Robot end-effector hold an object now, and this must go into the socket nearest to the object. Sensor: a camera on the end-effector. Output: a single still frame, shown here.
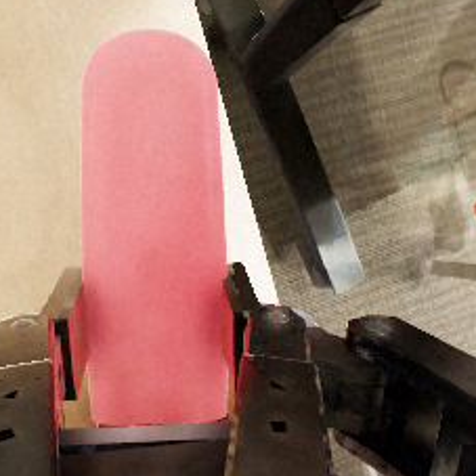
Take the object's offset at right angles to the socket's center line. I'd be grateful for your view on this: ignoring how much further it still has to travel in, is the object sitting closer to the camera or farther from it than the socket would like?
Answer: closer
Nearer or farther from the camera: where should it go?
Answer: farther
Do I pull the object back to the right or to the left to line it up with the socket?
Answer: right
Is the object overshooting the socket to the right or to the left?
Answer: left
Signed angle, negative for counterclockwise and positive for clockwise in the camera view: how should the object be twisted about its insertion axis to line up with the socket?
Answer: -8°
